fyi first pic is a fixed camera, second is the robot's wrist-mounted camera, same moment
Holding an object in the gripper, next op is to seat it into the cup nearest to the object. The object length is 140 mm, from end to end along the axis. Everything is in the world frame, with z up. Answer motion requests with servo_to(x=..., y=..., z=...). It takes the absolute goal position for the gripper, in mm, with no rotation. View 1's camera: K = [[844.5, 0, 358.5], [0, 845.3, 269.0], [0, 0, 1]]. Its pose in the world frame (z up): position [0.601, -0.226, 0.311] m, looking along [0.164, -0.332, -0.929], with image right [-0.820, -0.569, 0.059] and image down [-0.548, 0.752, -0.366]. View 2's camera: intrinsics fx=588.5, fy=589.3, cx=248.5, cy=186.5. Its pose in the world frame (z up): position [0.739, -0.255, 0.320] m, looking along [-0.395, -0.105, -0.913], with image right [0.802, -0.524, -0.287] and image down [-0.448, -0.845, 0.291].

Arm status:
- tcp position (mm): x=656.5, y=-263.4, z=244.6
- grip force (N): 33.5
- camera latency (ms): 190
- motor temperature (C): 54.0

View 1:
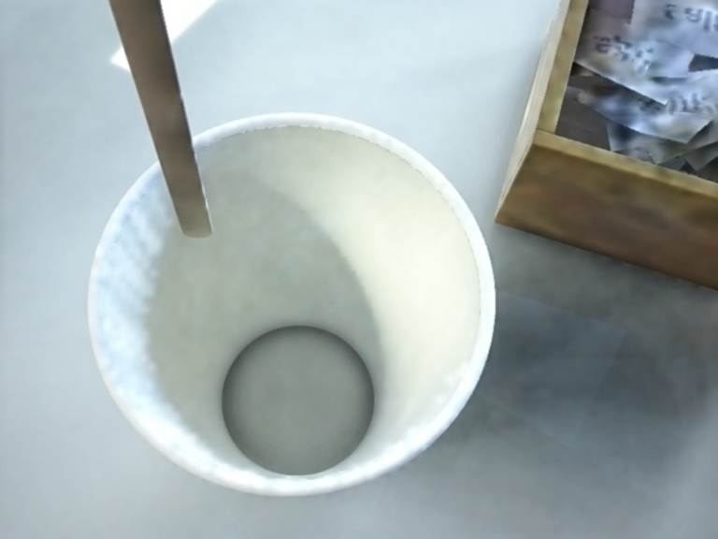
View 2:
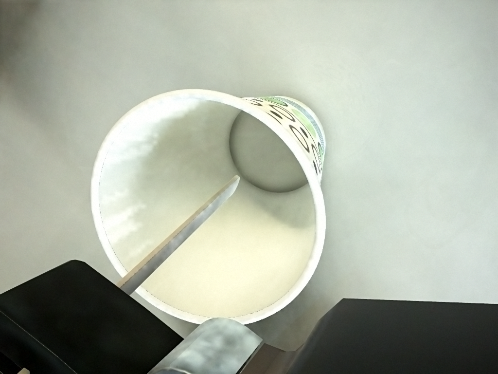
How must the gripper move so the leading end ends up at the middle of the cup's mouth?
servo_to(x=635.0, y=-267.9, z=238.5)
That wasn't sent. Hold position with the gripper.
servo_to(x=656.5, y=-263.4, z=244.6)
